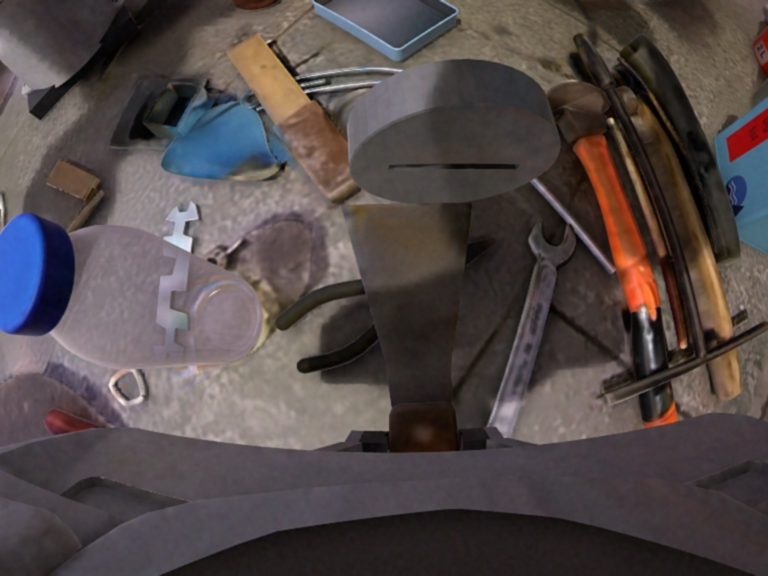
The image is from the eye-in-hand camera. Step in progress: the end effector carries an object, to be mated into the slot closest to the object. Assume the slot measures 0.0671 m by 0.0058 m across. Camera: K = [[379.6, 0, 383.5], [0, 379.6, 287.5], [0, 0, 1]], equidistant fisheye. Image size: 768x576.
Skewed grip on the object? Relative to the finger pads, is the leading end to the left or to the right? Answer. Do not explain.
left
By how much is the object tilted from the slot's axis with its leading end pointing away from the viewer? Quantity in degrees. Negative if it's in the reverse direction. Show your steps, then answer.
If it were straight, the object would be seen about 69° from end-on
It's seen about 53° from end-on
Its rear end leans 69 - 53 = 16° toward the viewer, so its leading end points away from the viewer
=> +16
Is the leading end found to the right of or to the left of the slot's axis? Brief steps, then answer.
Leading end at [407, 203], slot at [456, 166]
Gap along the axis ≈ 17.5 mm
Pushed straight in, it lands at [403, 170]
Its miss has a component of 53.1 px to the left
Scale that way ≈ 2.04 px/mm
Offset = 53.1 / 2.04 = 26.0 mm
=> left
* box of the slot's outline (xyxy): [388, 164, 520, 170]
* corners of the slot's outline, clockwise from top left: [389, 165], [520, 164], [516, 169], [388, 170]
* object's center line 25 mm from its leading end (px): [411, 248]
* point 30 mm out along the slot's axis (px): [465, 223]
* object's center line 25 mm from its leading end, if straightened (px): [412, 254]
